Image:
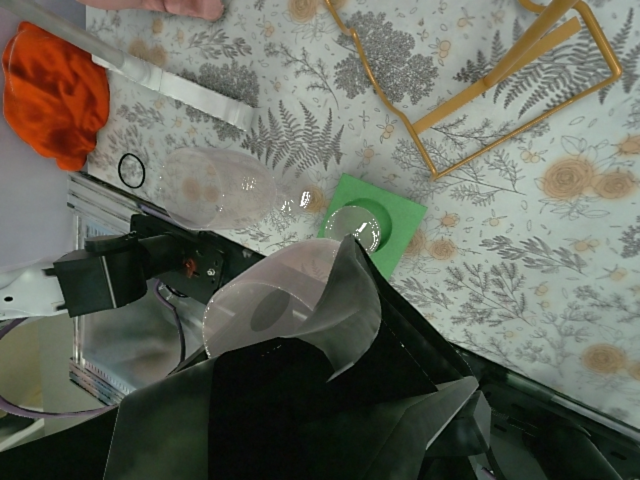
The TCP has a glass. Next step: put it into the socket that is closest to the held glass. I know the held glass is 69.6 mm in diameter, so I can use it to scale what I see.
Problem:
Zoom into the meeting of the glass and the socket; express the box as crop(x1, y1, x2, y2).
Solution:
crop(210, 150, 420, 360)
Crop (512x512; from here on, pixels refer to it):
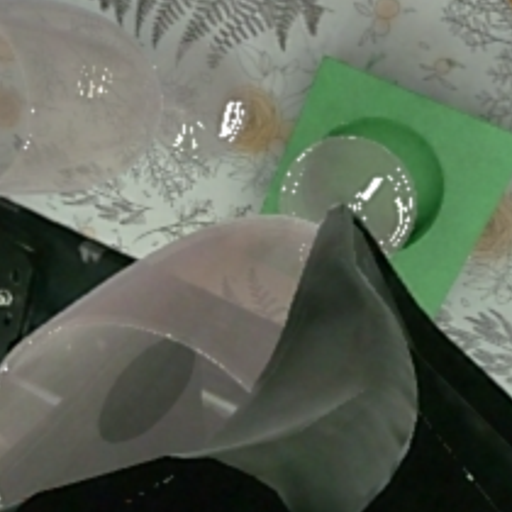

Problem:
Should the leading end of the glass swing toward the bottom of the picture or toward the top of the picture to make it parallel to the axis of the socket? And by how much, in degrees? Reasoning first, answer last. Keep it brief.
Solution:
Leading end at (345, 204)
50 mm back along its center line: (328, 226)
If it were straight, that would be at (329, 225)
The difference has a component of 1.8 px toward the bottom of the picture
At about 2.31 px/mm, that's 1.8 / 2.31 = 0.8 mm
Its tail end leans asin(0.8 / 50) = 1° that way, so its leading end points toward the top of the picture
So: Down, 1°

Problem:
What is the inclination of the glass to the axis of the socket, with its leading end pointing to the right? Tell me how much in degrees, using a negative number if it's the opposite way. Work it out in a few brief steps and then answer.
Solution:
Leading end at (345, 204)
50 mm back along its center line: (328, 226)
If it were straight, that would be at (329, 225)
The difference has a component of 0.9 px to the left
At about 2.35 px/mm, that's 0.9 / 2.35 = 0.4 mm
Its tail end leans asin(0.4 / 50) = 0° that way
So: 0

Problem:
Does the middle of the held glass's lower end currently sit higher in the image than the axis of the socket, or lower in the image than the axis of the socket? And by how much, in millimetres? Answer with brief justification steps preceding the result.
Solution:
Leading end at (345, 204), socket at (370, 188)
Gap along the axis ≈ 3.0 mm
Pushed straight in, it lands at (346, 203)
Its miss has a component of 16.2 px toward the bottom of the picture
Scale that way ≈ 1.93 px/mm
Offset = 16.2 / 1.93 = 8.4 mm
So: Lower, 8.4 mm
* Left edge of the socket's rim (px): (301, 185)
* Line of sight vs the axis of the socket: 10°
